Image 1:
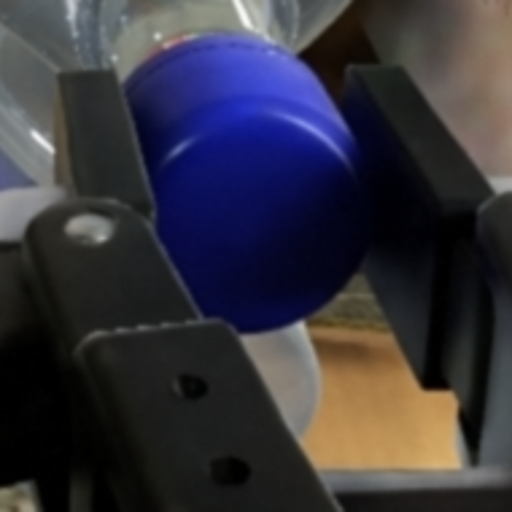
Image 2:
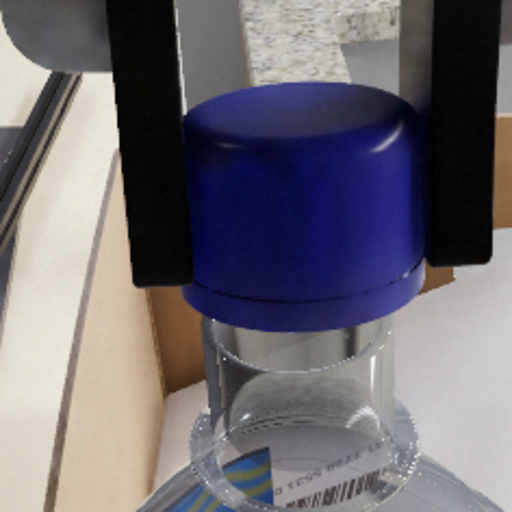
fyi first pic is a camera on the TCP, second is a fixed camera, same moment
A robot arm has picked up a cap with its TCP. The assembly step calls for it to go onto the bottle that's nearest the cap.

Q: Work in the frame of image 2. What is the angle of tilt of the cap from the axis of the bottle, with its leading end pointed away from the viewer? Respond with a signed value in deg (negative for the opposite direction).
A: -9

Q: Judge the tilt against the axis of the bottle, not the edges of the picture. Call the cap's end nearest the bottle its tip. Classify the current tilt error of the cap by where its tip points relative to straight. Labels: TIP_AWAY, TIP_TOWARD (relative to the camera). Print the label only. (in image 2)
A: TIP_TOWARD

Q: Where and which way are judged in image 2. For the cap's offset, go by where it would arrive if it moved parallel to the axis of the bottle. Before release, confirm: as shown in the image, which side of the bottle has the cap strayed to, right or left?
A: Right

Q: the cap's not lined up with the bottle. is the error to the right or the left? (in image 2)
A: to the right

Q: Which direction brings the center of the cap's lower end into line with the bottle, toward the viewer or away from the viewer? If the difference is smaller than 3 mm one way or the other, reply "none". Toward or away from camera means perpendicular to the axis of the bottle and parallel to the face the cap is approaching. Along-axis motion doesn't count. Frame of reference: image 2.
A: none

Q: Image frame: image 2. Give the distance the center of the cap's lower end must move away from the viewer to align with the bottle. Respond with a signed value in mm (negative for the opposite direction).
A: 1.5
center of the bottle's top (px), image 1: (205, 104)
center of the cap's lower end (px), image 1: (217, 145)
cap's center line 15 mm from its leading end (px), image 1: (239, 200)
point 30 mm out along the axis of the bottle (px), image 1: (241, 249)
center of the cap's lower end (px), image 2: (300, 279)
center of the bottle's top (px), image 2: (296, 319)
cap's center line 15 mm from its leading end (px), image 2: (296, 166)
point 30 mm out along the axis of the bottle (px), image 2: (285, 110)
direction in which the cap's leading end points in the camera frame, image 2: [0.09, 0.90, 0.44]
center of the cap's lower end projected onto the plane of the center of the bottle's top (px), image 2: (302, 326)
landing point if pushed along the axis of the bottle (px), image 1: (209, 114)

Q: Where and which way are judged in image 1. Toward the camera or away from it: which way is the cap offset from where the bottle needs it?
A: Away
